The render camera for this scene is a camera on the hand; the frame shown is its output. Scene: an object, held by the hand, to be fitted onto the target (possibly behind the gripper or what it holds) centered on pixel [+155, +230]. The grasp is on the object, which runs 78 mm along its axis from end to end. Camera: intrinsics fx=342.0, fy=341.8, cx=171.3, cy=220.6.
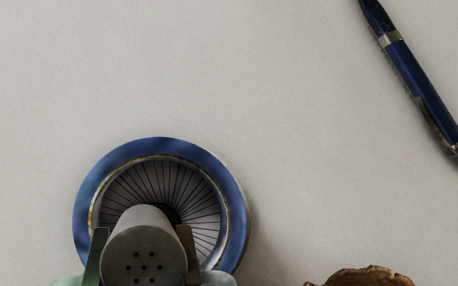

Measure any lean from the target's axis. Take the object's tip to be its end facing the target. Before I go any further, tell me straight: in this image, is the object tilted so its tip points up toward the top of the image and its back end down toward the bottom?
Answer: Yes

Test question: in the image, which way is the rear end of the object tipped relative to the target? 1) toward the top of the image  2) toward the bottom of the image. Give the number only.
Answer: 2

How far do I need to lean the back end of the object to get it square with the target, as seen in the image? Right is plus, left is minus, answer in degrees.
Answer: -3°

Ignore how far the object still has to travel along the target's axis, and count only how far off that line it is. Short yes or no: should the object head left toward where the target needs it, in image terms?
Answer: No

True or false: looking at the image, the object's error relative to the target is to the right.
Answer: False

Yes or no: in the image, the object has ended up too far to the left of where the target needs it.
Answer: Yes
